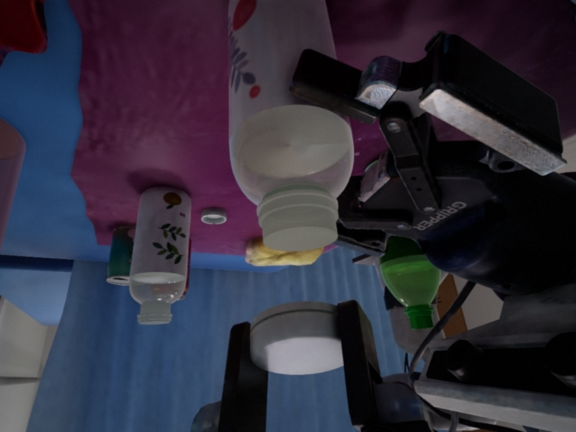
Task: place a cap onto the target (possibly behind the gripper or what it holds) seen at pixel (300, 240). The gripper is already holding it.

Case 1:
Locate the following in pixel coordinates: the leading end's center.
(301, 326)
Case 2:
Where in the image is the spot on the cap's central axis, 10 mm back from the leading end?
(303, 352)
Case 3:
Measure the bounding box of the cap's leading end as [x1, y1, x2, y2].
[250, 301, 352, 346]
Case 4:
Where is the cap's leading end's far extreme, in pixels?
(303, 345)
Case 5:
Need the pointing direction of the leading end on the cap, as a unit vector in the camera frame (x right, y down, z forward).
[-0.04, -0.73, 0.69]
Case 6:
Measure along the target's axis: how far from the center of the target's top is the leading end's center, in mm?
39 mm
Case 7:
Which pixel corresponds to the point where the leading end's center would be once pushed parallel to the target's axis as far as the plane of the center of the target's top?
(293, 232)
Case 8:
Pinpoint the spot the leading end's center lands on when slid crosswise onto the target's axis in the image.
(308, 327)
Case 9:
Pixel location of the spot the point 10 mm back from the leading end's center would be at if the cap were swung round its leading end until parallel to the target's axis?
(303, 354)
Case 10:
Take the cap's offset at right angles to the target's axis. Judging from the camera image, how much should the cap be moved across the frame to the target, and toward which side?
3 mm toward the right
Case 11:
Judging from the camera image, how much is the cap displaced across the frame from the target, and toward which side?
3 mm toward the left
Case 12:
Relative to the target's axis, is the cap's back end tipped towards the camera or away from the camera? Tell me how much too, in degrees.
Towards, 20°
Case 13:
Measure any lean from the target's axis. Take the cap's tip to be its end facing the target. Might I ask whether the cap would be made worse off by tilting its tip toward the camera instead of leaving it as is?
No
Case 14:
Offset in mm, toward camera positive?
12 mm
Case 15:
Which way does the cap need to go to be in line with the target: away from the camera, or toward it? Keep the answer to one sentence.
It needs to go away from the camera.
